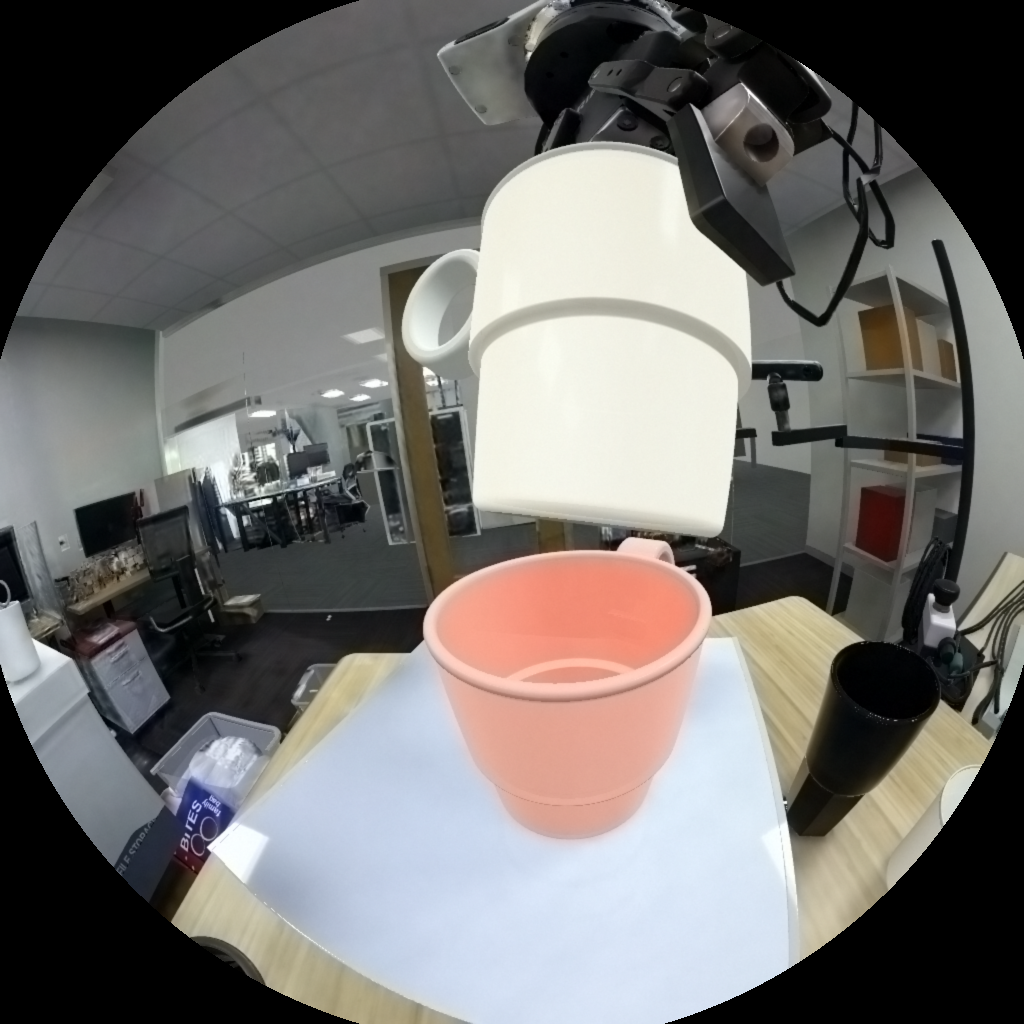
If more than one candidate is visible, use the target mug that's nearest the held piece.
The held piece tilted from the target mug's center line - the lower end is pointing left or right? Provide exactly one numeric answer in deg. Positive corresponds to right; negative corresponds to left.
-11
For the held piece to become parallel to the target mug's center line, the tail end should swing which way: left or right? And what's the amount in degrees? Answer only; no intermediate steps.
Left, 11°
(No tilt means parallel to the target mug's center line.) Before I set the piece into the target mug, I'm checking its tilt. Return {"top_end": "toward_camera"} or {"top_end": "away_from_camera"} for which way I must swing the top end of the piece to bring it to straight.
{"top_end": "toward_camera"}
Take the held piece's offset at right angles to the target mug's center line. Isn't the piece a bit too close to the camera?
Yes
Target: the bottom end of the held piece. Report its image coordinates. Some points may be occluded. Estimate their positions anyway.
x=596, y=524
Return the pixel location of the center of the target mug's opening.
x=565, y=597
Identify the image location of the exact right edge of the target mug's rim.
x=693, y=586
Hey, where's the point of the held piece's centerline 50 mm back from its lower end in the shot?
x=612, y=296
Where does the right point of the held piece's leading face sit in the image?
x=712, y=538
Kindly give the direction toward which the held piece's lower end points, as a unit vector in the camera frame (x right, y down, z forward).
[-0.12, 0.99, -0.02]
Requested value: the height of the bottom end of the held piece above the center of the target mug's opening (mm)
17.3 mm
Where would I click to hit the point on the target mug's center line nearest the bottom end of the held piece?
x=560, y=520
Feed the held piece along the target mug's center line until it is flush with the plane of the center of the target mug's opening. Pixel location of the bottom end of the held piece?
x=599, y=606
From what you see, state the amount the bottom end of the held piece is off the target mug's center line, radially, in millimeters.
8.7 mm
